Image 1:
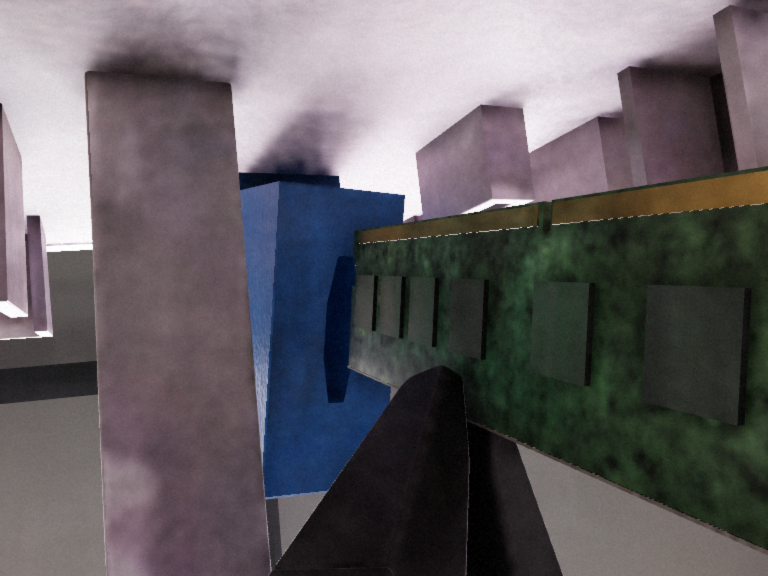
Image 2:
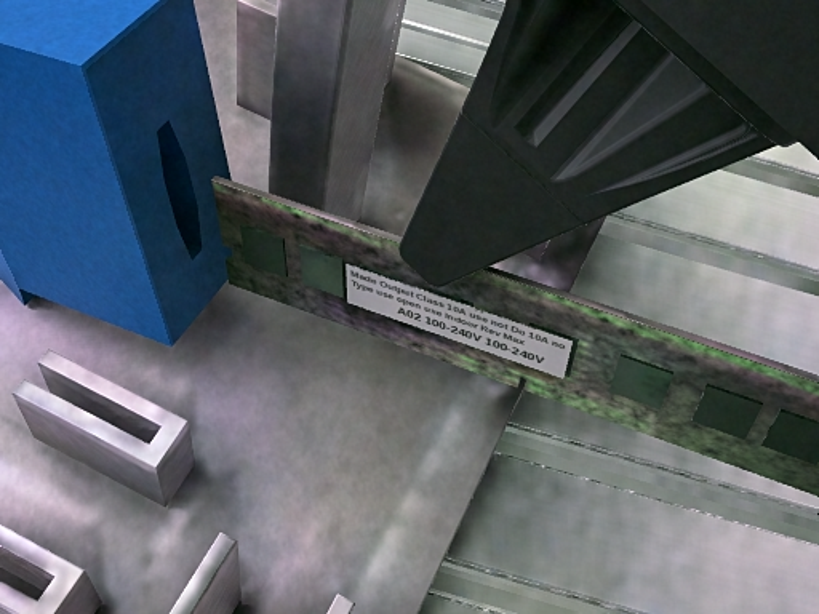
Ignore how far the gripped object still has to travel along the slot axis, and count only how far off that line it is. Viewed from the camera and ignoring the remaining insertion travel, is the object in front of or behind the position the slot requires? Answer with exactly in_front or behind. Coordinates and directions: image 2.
behind

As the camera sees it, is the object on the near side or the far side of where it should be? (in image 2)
the far side

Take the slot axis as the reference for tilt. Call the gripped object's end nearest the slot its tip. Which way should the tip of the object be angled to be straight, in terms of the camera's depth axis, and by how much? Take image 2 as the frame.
Away from the camera, 4.0°

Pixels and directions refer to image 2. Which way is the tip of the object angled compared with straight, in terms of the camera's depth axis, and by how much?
Toward the camera, 4.0°

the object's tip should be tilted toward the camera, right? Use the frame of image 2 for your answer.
no

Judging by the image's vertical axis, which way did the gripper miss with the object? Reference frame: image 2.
Down
